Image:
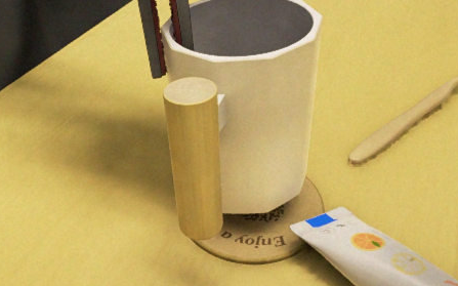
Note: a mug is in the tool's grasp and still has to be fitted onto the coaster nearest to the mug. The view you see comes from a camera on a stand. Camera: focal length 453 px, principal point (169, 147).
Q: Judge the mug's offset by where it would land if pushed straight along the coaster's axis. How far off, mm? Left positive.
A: 5 mm

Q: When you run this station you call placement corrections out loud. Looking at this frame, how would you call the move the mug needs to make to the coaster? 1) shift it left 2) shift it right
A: 2

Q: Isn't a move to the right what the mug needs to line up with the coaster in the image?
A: Yes

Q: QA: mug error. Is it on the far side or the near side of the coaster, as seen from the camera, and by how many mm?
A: Far side, 7 mm

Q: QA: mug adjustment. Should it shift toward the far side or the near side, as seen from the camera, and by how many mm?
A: Near side, 7 mm
